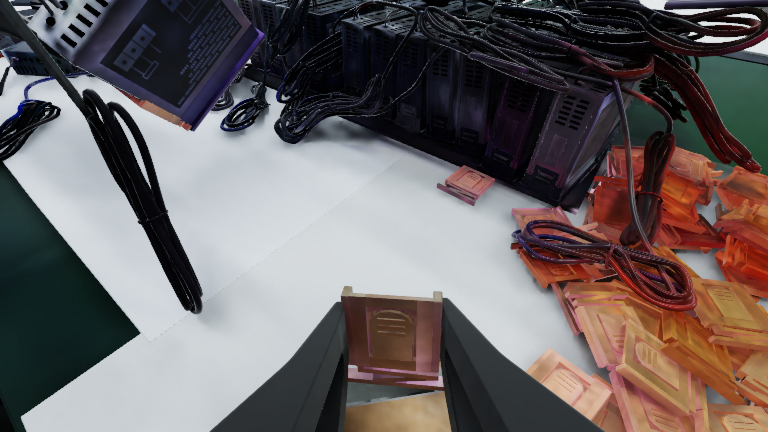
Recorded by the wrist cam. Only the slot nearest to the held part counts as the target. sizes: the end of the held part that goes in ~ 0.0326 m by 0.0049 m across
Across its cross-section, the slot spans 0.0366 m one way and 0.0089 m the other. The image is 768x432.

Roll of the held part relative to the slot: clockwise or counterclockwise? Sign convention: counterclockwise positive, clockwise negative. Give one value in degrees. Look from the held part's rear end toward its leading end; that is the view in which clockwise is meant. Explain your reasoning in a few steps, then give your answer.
Across its leading end, its midline runs from [345, 376] to [444, 385]
Matched to the slot, that would run from [344, 388] to [441, 373]
So it's rolled about 16° clockwise
=> -16

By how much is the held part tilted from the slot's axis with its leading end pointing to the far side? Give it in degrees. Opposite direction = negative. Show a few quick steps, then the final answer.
If it were straight, the held part would be seen about 38° from end-on
It's seen about 38° from end-on
Its rear end leans 38 - 38 = 0°
=> 0

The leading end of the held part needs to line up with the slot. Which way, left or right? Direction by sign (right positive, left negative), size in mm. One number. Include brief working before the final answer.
Leading end at [393, 380], slot at [385, 387]
Gap along the axis ≈ 3.2 mm
Pushed straight in, it lands at [394, 387]
Its miss has a component of 8.6 px right
Scale that way ≈ 2.99 px/mm
Offset = 8.6 / 2.99 = 2.9 mm
=> -2.9

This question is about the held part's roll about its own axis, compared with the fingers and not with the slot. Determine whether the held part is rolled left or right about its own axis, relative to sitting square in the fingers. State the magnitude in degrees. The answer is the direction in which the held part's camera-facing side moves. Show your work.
Across its leading end, its midline runs from [345, 376] to [444, 385]
Square in the fingers, that would run from [344, 382] to [443, 379]
So it's rolled about 8° left
=> left, 8°
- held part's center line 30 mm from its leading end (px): [391, 310]
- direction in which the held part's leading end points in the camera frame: [0.03, 0.90, 0.44]
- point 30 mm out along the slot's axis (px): [382, 318]
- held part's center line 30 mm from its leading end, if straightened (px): [391, 310]
